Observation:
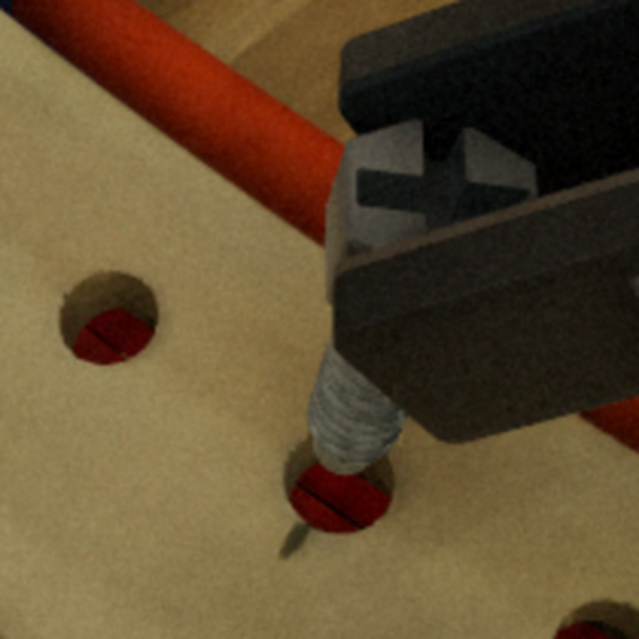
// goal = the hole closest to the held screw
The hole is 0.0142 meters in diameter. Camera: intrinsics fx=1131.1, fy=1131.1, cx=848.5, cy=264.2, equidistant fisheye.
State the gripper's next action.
Swing the held screw's upper end 9.6° to the left, pivoting on its leading end. Then push it straight in.
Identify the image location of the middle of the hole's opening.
(339, 479)
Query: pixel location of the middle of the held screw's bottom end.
(342, 448)
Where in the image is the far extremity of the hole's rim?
(338, 427)
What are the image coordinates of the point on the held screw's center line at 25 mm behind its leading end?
(381, 348)
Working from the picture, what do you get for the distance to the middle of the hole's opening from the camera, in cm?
14.9 cm
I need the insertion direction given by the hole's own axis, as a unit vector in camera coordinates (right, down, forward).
[-0.38, 0.53, 0.76]
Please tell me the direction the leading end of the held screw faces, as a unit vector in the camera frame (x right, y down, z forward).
[-0.52, 0.53, 0.67]
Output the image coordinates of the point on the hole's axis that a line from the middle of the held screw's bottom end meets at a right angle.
(338, 447)
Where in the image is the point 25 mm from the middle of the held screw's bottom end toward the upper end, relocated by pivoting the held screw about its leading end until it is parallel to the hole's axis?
(341, 349)
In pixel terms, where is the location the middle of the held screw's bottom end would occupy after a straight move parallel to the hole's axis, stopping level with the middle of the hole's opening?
(343, 480)
